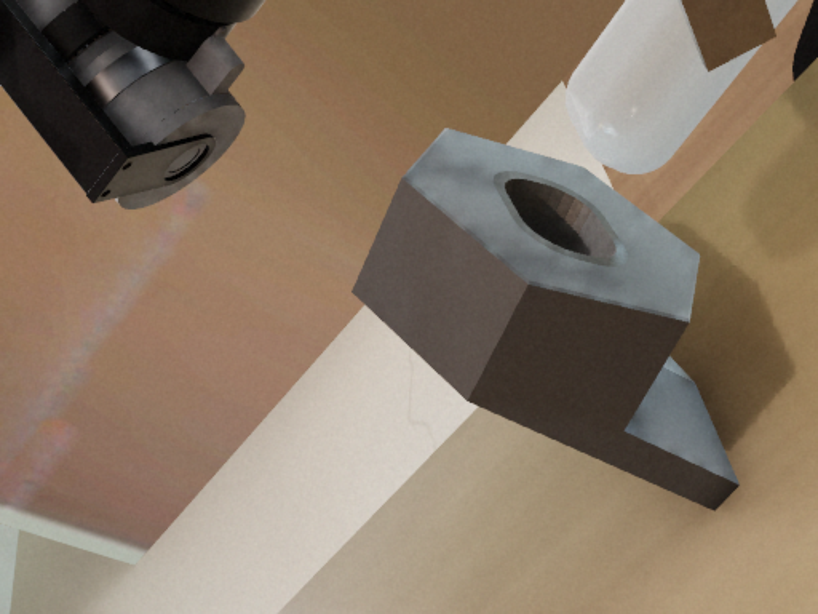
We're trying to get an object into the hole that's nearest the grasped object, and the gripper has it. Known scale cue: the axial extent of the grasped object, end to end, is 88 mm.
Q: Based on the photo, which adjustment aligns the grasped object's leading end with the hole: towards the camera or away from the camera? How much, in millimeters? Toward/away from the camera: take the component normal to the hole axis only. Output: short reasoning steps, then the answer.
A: Leading end at (596, 147), hole at (559, 216)
Gap along the axis ≈ 20.8 mm
Pushed straight in, it lands at (560, 217)
Its miss has a component of 0.1 px towards the camera
Scale that way ≈ 1.41 px/mm
Offset = 0.1 / 1.41 = 0.1 mm
Answer: away, 0.1 mm

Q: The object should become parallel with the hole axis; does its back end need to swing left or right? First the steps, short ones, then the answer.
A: Leading end at (596, 147)
30 mm back along its center line: (670, 50)
If it were straight, that would be at (652, 39)
The difference has a component of 21.5 px right
At about 4.22 px/mm, that's 21.5 / 4.22 = 5.1 mm
Its back end leans asin(5.1 / 30) = 10° that way, so its leading end points left
Answer: left
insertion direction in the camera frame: [-0.38, 0.80, 0.47]
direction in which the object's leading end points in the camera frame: [-0.52, 0.71, 0.48]
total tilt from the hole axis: 10 degrees
